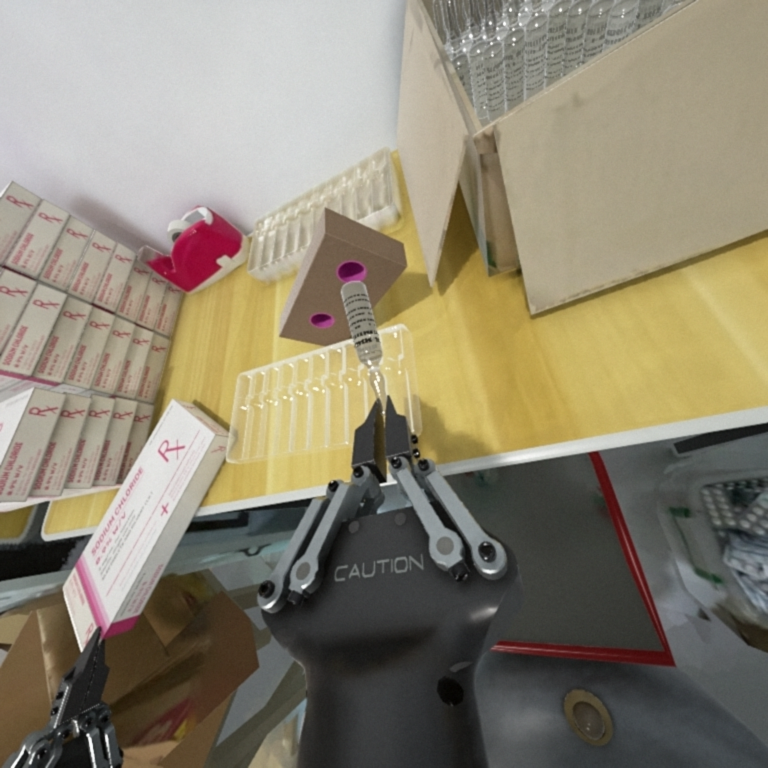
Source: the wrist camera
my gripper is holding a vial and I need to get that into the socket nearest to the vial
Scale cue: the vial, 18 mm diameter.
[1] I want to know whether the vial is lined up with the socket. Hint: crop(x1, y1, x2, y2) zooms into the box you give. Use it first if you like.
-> crop(280, 240, 430, 390)
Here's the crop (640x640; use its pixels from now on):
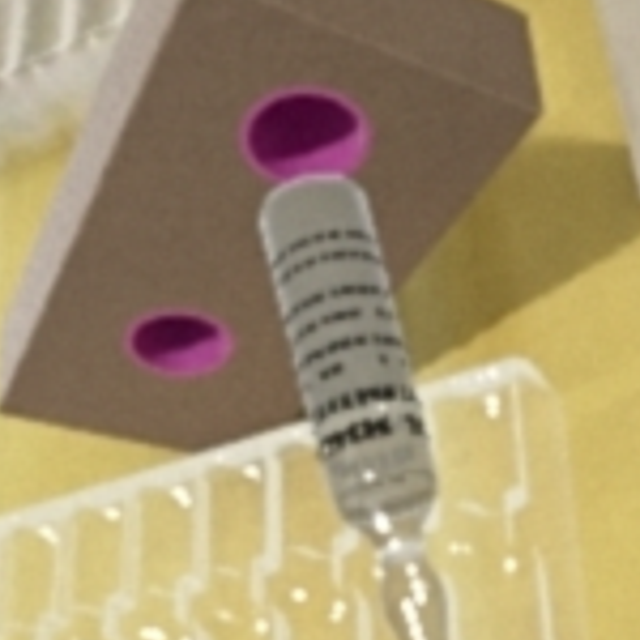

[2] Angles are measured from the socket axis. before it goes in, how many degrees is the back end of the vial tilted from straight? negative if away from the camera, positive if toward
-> -13°

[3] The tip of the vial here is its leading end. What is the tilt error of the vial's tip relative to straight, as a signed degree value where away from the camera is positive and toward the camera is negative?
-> -13°

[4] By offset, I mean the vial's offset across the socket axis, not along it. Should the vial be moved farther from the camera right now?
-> No

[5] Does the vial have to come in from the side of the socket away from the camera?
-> Yes

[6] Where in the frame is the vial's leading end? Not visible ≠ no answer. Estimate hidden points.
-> (310,202)

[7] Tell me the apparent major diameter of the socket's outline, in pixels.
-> 116 px

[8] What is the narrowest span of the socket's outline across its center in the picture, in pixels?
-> 87 px

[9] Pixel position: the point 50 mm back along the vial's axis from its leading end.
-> (384,484)

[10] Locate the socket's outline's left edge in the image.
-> (247,141)

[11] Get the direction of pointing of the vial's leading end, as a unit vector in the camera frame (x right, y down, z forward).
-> [-0.25, -0.95, 0.17]

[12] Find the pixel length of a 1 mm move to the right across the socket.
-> 6.1

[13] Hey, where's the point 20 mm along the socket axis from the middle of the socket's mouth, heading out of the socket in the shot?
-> (312,236)

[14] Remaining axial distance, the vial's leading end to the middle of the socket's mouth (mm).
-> 7.6 mm

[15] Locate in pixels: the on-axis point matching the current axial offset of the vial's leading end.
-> (308,175)

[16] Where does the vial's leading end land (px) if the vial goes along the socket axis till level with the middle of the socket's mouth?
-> (308,167)

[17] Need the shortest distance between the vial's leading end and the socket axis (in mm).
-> 6.1 mm
